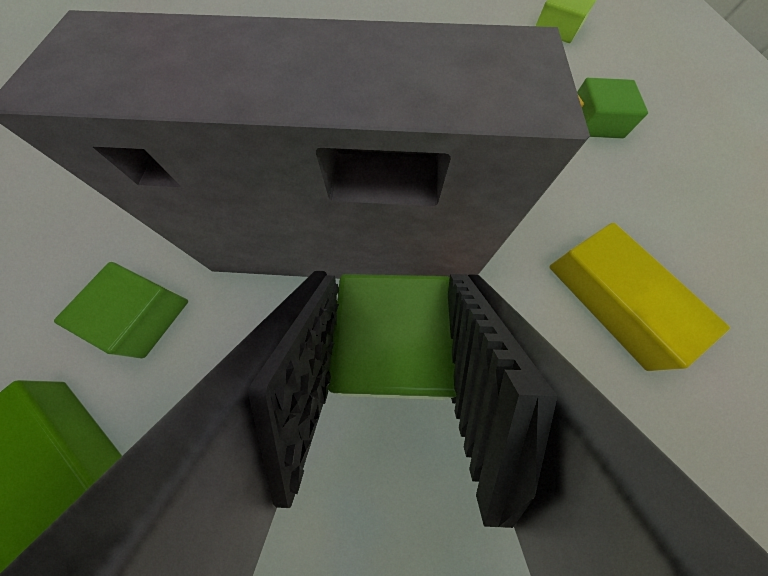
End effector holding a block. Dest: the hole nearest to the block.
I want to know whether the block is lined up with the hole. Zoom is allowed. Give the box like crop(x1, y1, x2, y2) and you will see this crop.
crop(140, 100, 560, 520)
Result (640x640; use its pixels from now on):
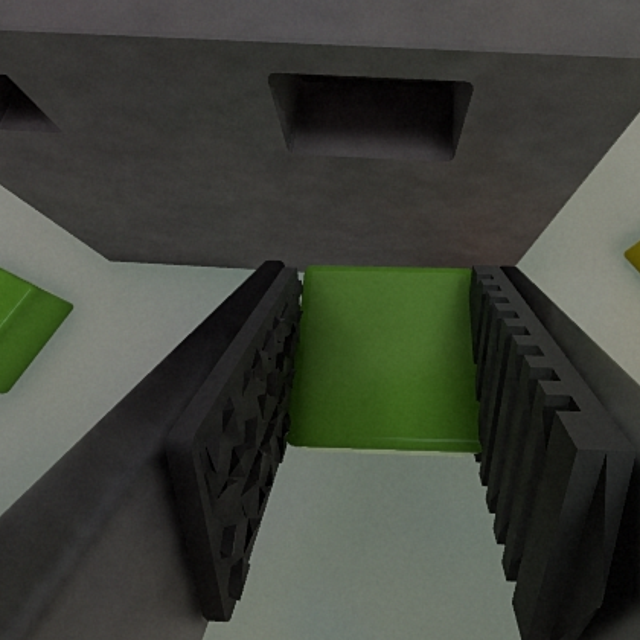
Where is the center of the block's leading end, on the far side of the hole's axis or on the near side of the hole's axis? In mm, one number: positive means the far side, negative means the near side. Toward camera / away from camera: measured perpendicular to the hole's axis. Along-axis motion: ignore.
19.2
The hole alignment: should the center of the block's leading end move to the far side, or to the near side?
near side
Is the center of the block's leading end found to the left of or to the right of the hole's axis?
right
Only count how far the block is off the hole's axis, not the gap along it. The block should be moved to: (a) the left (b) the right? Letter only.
a
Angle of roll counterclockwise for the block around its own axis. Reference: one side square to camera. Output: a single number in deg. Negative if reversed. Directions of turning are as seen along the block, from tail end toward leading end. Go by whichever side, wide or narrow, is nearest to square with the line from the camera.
0
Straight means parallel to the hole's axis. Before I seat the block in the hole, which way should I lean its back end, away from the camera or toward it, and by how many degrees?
Away from the camera, by 4 degrees.
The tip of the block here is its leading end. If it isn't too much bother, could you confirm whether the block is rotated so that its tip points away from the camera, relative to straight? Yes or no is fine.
Yes
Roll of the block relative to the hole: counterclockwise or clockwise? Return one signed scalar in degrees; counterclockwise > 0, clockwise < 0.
1
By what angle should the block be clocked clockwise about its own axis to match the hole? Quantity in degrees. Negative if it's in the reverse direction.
1
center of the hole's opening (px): [370, 122]
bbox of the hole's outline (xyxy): [265, 72, 475, 162]
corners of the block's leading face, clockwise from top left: [303, 262], [476, 265], [458, 303], [317, 300]
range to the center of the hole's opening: 7.0 cm
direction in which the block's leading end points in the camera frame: [0.03, -0.91, 0.42]
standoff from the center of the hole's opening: 20.0 mm
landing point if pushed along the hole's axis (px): [393, 193]
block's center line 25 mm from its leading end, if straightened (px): [381, 426]
